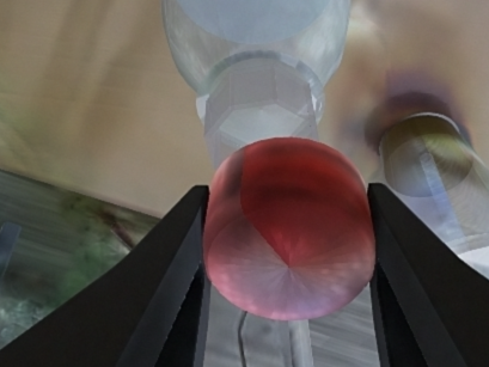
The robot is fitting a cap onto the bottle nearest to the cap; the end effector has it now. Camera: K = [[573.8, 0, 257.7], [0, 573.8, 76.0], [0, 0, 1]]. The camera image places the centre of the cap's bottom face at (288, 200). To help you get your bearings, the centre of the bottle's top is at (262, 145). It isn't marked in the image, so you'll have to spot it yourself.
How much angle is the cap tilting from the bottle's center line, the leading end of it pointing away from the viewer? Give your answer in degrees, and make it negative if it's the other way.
5
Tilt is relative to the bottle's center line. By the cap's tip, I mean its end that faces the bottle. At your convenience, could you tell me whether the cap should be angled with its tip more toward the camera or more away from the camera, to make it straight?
Toward
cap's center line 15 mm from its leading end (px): (289, 258)
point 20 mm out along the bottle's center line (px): (266, 213)
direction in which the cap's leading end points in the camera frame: [0.03, -0.51, 0.86]
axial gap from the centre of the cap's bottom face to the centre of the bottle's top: 17 mm
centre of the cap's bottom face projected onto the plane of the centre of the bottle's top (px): (282, 145)
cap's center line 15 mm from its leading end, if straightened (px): (294, 262)
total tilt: 6°
